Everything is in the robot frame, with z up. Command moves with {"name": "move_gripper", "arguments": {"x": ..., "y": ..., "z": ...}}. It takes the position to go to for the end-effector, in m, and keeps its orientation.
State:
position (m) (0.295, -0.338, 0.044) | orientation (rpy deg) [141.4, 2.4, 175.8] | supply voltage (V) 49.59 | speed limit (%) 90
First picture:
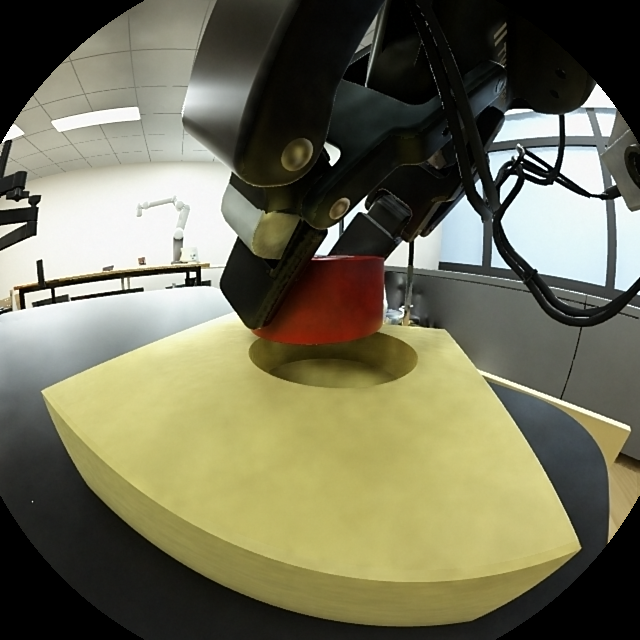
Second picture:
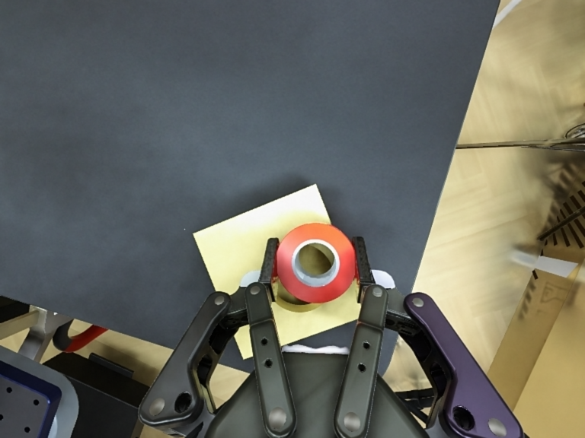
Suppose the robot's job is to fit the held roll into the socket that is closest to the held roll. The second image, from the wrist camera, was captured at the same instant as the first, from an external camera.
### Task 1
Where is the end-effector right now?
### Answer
(0.295, -0.338, 0.044)
